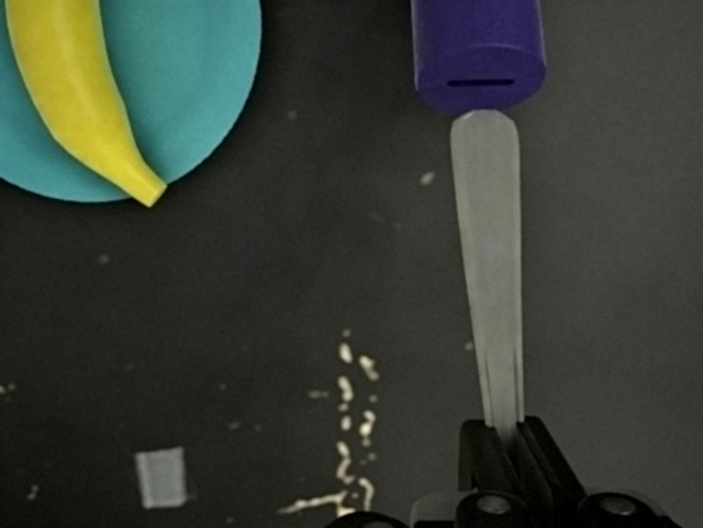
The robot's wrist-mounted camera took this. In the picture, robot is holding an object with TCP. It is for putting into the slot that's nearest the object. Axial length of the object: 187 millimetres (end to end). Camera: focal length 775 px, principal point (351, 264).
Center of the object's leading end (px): (482, 111)
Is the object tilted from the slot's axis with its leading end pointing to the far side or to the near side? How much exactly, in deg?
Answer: Far side, 1°
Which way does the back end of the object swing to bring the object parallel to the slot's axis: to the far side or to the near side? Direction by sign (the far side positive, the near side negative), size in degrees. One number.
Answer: 1
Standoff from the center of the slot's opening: 8 mm
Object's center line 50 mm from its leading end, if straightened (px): (499, 315)
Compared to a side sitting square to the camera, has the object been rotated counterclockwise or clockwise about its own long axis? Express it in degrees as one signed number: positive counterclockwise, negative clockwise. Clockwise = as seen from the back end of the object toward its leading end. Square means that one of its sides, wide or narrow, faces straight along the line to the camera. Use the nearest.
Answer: -11
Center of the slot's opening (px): (480, 82)
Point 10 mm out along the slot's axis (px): (483, 119)
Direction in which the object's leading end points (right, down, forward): [0.00, -0.95, 0.31]
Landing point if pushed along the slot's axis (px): (480, 81)
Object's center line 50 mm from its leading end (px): (495, 314)
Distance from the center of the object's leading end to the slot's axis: 1 mm
